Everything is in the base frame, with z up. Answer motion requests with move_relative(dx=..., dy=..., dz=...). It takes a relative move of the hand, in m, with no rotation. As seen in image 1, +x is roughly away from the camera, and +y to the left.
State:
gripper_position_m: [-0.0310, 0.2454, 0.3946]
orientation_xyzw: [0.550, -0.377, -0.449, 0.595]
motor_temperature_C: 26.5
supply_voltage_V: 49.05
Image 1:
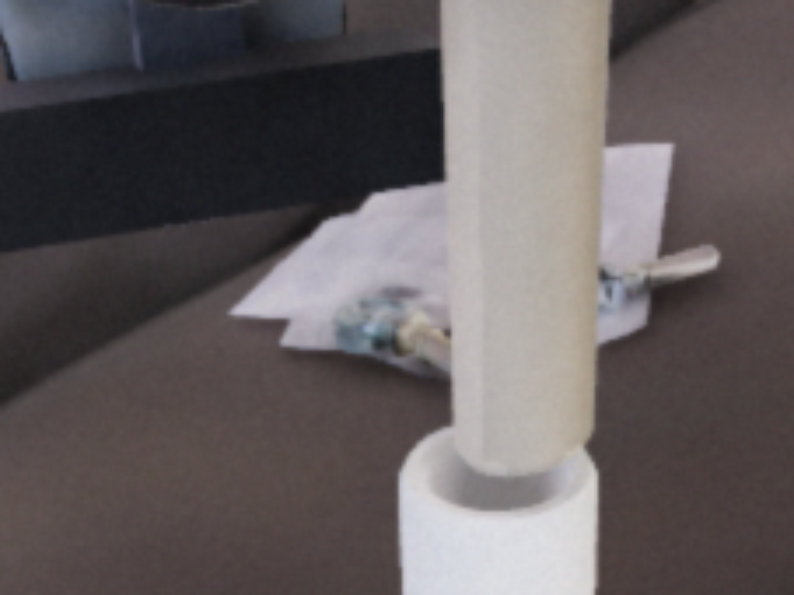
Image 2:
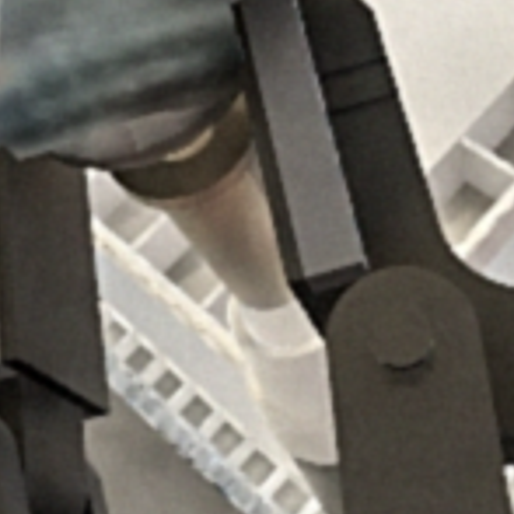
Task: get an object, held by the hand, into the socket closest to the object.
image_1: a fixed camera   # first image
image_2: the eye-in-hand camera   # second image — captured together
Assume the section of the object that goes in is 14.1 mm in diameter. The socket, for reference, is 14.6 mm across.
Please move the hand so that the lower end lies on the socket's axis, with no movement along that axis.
move_relative(dx=0.0030, dy=0.0024, dz=0.0000)
